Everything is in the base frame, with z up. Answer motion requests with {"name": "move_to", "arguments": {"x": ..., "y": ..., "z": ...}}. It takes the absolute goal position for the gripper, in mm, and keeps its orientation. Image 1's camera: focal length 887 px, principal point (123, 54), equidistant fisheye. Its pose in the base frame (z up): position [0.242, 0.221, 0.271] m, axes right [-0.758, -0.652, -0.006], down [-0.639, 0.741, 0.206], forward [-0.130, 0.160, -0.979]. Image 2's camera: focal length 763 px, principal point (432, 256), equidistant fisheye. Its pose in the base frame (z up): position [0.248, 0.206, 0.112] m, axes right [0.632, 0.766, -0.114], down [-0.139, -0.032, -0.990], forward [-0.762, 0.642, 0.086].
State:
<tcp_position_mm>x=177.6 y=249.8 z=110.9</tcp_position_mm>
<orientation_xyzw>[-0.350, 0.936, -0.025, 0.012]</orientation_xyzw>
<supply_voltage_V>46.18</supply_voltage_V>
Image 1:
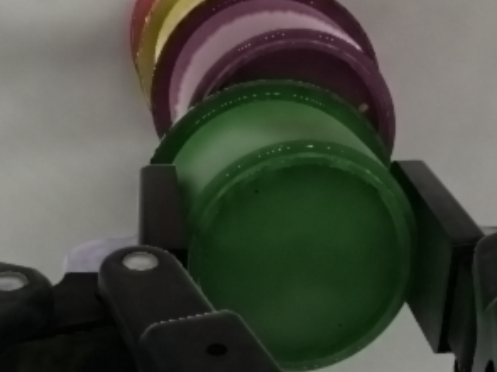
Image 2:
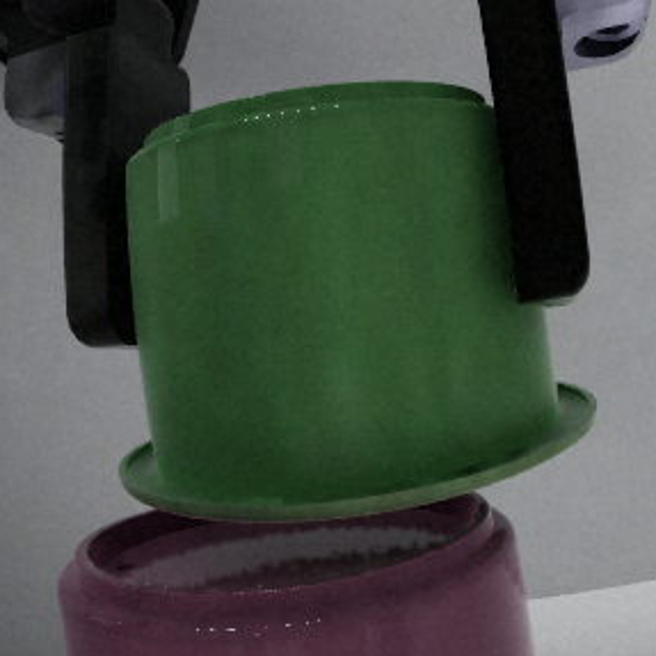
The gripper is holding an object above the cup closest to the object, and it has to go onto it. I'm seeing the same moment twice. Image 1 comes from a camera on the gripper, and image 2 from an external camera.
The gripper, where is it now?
x=177.6 y=249.8 z=110.9
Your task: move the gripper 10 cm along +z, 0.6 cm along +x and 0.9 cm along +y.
{"name": "move_to", "arguments": {"x": 183.6, "y": 258.8, "z": 210.9}}
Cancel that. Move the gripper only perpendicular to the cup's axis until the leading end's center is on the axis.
{"name": "move_to", "arguments": {"x": 181.9, "y": 236.3, "z": 110.9}}
